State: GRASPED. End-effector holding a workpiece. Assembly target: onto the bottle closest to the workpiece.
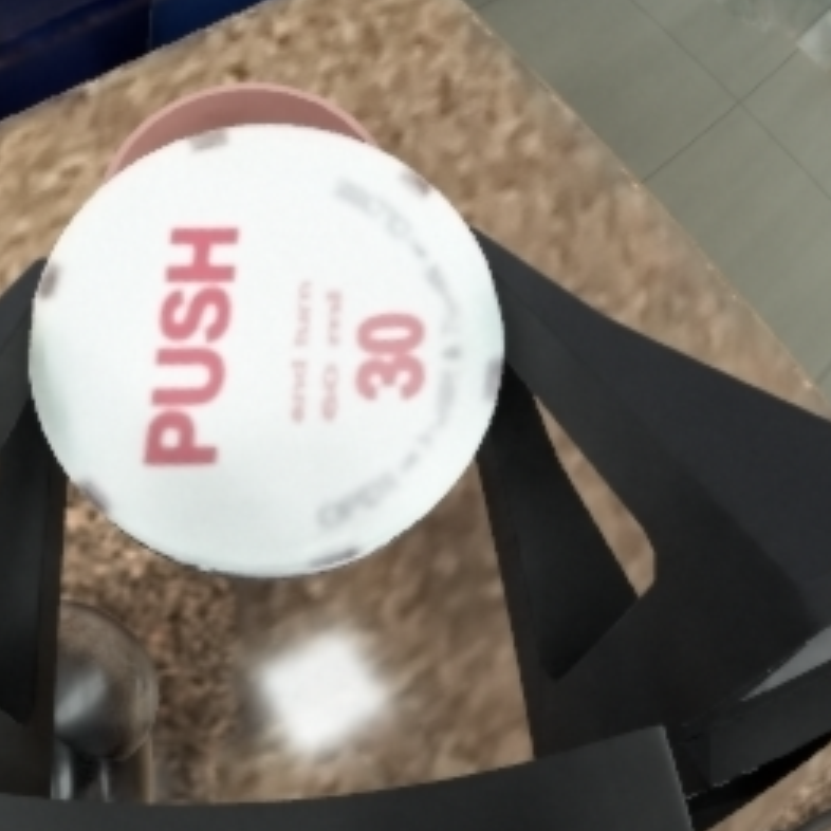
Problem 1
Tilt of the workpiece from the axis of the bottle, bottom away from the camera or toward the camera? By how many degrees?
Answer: Away, 4.2°
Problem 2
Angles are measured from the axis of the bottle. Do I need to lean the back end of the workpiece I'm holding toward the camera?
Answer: No.
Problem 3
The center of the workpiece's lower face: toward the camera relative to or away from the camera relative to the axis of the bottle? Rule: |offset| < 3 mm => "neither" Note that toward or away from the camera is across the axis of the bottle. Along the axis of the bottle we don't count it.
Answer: Toward
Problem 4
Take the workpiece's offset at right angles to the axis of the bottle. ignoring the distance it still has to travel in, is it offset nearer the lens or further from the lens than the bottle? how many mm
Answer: nearer the lens, 30.8 mm
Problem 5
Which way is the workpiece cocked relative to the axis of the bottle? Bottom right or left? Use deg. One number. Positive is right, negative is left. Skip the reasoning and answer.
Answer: -0.5
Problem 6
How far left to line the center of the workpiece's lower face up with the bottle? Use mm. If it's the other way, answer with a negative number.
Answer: 0.7
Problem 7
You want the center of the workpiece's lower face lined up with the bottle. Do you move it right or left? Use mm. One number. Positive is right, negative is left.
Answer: -0.7
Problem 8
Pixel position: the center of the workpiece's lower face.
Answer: [266, 358]
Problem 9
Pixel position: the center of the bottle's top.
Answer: [246, 202]
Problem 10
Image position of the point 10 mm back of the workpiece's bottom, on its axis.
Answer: [265, 340]
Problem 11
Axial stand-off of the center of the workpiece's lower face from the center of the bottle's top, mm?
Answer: 12.2 mm
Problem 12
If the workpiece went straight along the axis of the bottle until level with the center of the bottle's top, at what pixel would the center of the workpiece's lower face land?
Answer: [268, 383]
